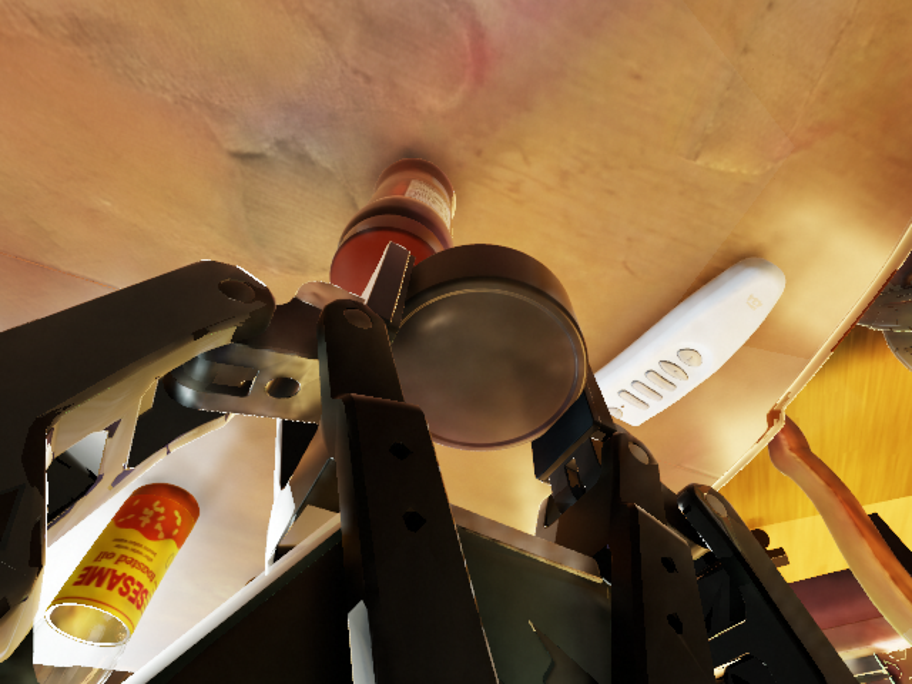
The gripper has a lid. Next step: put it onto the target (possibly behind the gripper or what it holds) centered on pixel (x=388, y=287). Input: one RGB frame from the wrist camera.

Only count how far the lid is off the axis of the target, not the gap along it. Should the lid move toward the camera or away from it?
away
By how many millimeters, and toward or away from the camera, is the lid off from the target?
9 mm toward the camera.
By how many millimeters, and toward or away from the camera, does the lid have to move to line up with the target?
9 mm away from the camera.
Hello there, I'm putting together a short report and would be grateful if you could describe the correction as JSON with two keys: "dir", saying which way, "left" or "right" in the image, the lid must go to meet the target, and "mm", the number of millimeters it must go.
{"dir": "left", "mm": 28}
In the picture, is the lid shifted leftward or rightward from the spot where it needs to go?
It's shifted rightward.
